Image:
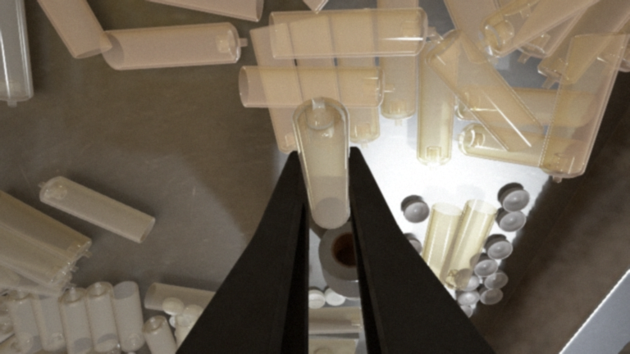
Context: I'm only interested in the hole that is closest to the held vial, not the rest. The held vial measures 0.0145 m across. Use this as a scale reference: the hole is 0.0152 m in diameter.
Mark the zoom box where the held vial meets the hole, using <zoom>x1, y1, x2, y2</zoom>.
<zoom>200, 70, 450, 320</zoom>
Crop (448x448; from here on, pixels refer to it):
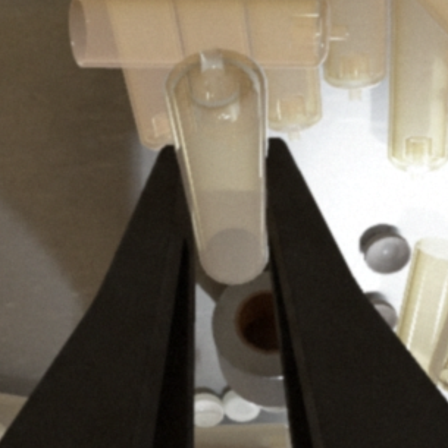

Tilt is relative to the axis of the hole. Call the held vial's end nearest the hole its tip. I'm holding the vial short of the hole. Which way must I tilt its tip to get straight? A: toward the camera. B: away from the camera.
A

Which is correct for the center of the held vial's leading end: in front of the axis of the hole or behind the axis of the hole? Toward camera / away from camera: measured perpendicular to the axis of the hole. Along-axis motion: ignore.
Behind

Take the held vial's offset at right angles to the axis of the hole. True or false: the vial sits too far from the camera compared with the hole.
True

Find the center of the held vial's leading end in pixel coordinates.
[233, 253]

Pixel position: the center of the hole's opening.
[269, 320]

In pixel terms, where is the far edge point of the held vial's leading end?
[232, 224]

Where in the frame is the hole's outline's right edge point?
[301, 319]

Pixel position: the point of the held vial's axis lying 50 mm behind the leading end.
[213, 75]

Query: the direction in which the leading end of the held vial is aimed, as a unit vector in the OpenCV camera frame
[0.10, 0.57, 0.81]

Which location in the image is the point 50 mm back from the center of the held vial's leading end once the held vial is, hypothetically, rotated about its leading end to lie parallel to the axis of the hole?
[211, 57]

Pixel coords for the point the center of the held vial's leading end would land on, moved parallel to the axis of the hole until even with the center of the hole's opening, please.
[240, 310]
